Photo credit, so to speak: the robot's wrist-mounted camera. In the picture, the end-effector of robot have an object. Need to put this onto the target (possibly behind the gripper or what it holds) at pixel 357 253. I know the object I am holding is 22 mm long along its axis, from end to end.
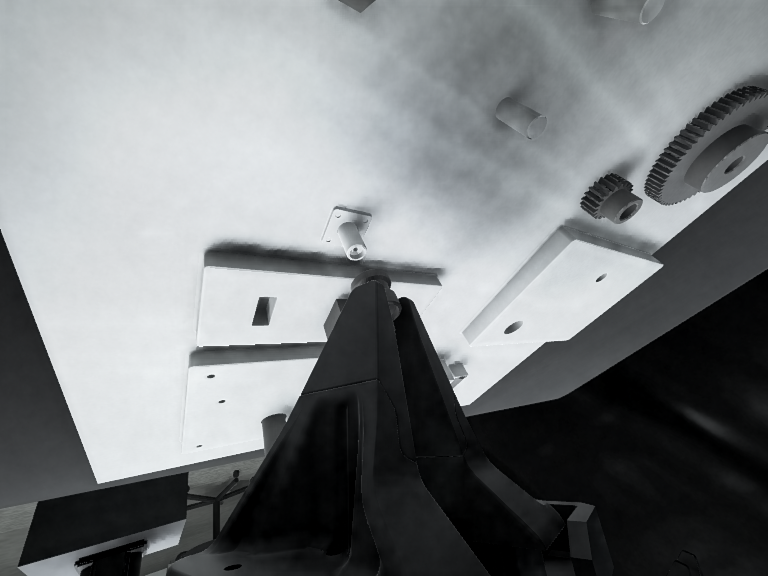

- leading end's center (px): (369, 282)
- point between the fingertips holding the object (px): (380, 293)
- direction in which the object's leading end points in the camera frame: [-0.33, -0.72, 0.61]
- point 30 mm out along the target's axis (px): (383, 311)
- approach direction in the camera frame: [-0.34, -0.71, 0.61]
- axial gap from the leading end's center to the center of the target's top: 15.1 mm
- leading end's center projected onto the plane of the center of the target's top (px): (357, 256)

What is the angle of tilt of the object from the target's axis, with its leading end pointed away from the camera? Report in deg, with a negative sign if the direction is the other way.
0

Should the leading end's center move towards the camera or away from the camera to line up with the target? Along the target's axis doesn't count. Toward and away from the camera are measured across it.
towards

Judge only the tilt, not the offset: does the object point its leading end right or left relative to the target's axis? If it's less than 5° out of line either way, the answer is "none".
none
